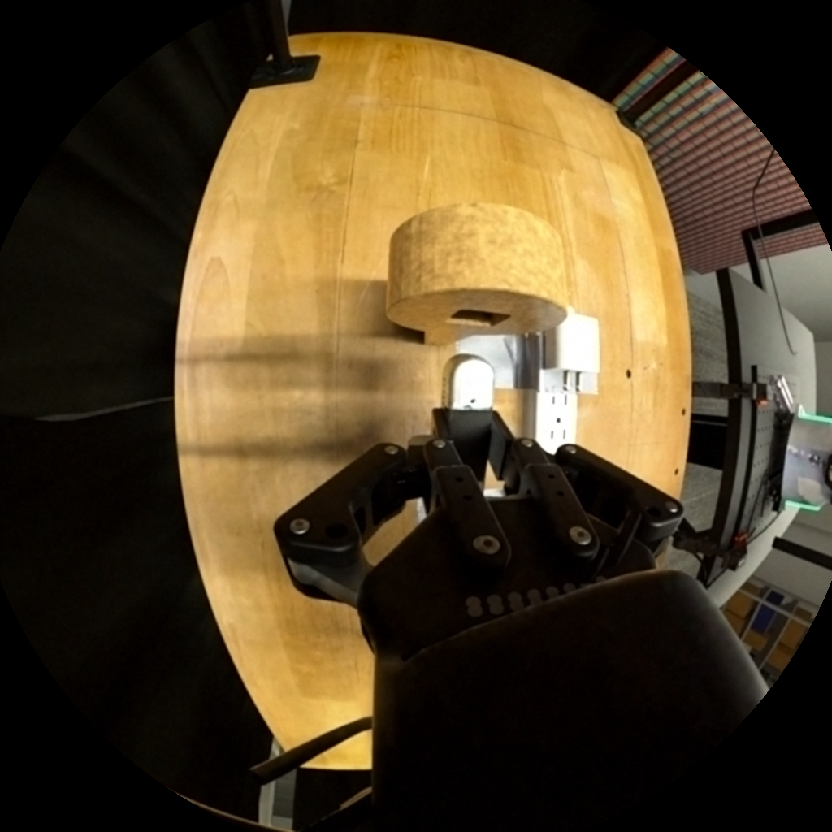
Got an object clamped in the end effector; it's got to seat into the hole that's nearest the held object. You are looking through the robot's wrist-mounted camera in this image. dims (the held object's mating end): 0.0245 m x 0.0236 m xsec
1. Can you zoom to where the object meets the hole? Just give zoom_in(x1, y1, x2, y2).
zoom_in(340, 260, 570, 490)
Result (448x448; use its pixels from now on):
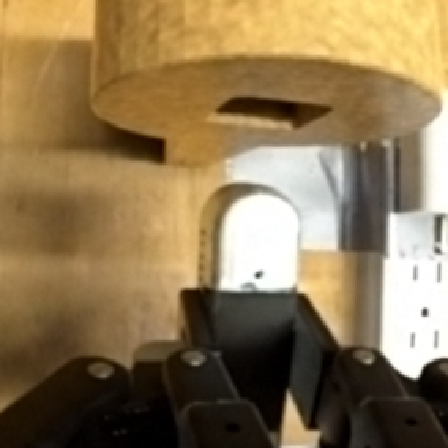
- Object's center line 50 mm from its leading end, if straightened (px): (246, 375)
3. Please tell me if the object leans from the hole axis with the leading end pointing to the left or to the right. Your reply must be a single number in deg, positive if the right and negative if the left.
2
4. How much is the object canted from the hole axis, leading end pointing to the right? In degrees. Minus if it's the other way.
2
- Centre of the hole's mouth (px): (267, 114)
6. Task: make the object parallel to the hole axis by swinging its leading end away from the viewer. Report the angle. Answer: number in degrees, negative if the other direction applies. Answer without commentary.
9
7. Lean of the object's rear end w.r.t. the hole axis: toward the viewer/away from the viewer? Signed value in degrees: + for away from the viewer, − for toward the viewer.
9
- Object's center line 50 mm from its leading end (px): (239, 368)
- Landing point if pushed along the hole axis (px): (251, 113)
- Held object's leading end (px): (251, 182)
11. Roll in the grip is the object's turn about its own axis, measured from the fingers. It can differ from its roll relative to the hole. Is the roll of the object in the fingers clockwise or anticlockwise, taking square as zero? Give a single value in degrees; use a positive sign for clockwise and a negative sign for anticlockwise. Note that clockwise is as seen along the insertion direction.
0
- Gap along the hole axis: 18 mm
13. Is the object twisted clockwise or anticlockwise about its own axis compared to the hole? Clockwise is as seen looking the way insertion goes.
Anticlockwise
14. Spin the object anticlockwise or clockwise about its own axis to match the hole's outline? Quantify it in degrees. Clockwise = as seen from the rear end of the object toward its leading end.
Clockwise, 7°
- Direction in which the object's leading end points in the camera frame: [0.03, -0.97, -0.23]
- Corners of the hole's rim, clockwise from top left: (202, 121), (233, 94), (340, 107), (295, 130)
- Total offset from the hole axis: 4 mm
